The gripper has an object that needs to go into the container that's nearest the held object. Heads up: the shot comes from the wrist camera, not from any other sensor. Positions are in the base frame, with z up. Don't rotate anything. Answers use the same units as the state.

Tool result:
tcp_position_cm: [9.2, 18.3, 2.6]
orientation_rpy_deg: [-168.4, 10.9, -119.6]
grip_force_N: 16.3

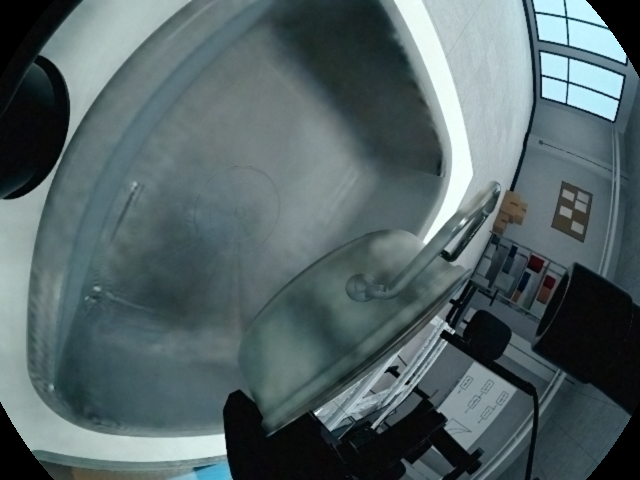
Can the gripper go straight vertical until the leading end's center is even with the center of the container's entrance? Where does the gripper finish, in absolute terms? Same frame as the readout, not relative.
[9.2, 18.3, 1.5]
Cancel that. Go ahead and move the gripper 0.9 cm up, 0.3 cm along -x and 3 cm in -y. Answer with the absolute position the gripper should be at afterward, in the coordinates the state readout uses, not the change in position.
[8.9, 15.3, 3.5]
